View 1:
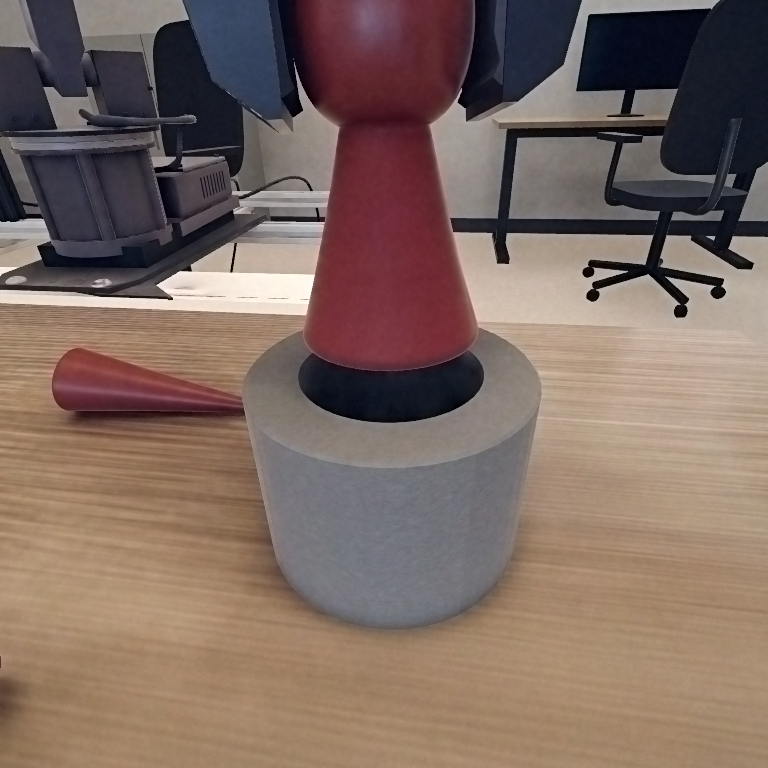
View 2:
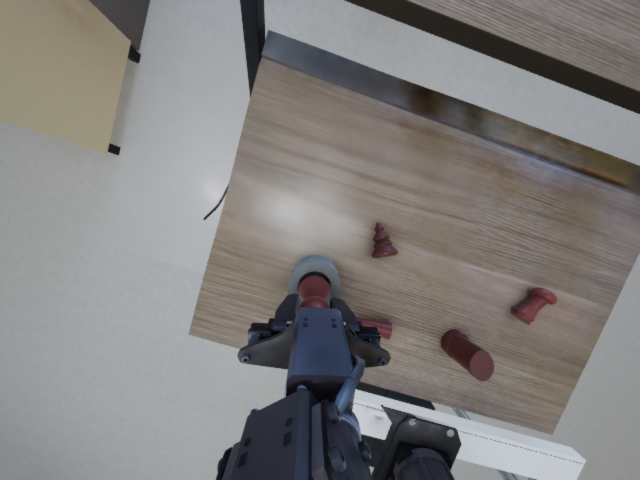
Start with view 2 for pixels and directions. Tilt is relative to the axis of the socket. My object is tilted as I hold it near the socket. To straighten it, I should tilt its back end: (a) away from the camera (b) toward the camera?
b
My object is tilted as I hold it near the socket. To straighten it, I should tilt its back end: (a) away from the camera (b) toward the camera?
b
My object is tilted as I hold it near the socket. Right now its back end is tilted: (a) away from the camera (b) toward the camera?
a
